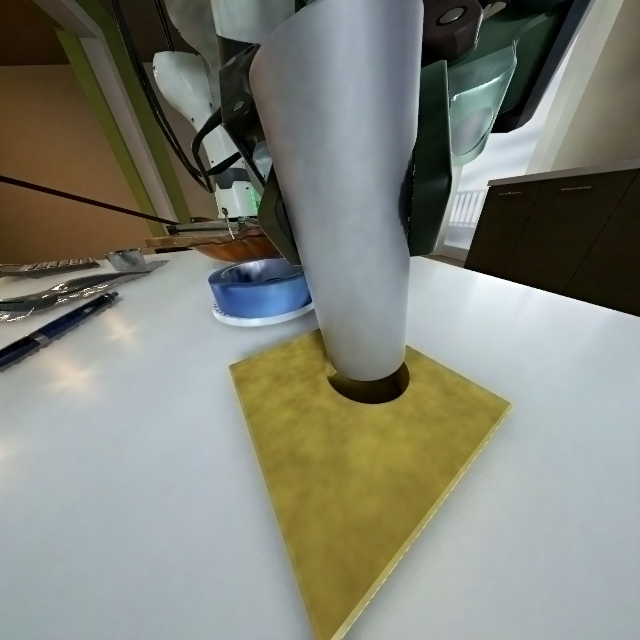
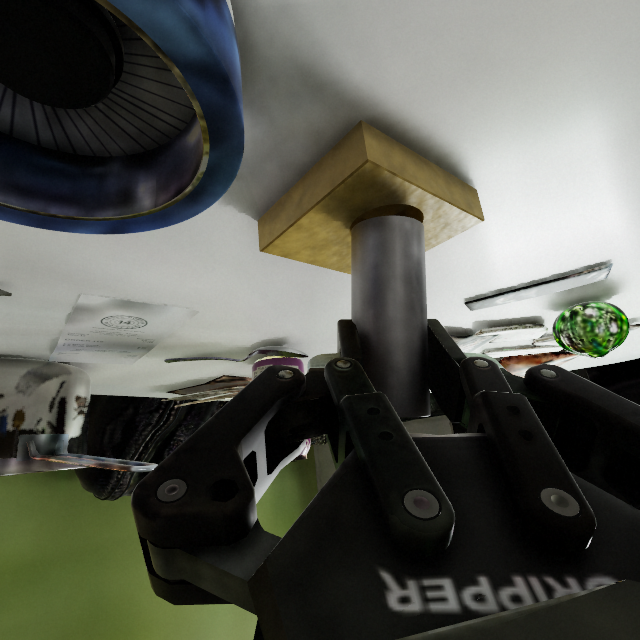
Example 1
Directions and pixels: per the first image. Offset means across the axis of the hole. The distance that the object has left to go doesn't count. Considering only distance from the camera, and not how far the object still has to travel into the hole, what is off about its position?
It is too far from the camera

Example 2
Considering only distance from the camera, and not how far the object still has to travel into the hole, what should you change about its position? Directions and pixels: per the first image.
Move it closer to the camera

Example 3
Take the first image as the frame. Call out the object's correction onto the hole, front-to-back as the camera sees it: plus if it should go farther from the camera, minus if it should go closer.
-5.2 mm

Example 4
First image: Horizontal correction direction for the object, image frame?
right

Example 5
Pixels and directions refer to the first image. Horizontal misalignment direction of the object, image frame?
left

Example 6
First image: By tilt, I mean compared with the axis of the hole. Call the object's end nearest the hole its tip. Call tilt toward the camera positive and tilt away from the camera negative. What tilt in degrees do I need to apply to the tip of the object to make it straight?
+7°

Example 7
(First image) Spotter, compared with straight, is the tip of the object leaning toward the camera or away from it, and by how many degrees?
Away from the camera, 7°

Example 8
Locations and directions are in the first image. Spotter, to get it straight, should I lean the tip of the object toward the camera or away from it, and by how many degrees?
Toward the camera, 7°

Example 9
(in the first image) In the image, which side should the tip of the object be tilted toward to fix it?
Left

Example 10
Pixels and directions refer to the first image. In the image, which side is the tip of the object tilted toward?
Right

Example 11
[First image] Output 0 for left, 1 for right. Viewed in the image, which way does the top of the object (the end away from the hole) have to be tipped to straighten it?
1
